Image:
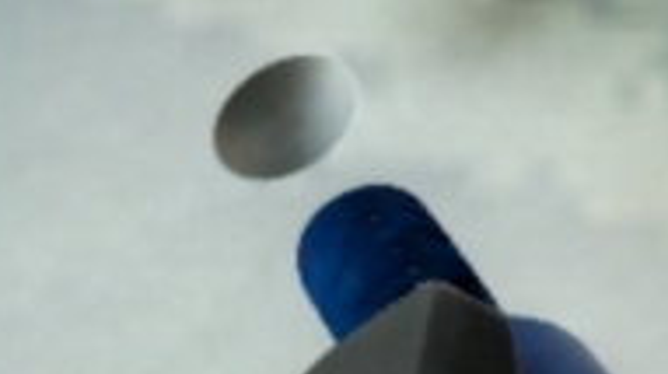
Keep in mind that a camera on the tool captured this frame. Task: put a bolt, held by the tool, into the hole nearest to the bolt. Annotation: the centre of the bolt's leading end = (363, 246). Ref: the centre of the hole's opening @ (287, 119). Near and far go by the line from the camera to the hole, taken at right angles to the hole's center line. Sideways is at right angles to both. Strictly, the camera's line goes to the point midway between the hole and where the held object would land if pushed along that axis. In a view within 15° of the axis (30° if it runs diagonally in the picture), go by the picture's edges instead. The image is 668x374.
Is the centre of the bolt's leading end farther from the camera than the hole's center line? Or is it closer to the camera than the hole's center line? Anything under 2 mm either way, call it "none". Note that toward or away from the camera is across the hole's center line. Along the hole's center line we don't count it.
none
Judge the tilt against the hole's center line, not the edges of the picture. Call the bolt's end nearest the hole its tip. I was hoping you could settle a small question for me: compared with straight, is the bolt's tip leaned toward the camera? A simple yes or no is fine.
No
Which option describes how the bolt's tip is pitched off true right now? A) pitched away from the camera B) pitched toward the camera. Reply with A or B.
A
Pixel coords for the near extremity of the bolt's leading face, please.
(328, 192)
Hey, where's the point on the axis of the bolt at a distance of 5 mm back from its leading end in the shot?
(389, 286)
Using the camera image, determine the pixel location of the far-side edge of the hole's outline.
(315, 163)
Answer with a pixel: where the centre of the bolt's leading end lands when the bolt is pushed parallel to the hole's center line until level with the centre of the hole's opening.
(286, 125)
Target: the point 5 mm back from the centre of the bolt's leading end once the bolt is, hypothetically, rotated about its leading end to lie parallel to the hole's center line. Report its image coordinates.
(401, 306)
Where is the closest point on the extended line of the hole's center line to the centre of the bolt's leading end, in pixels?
(365, 241)
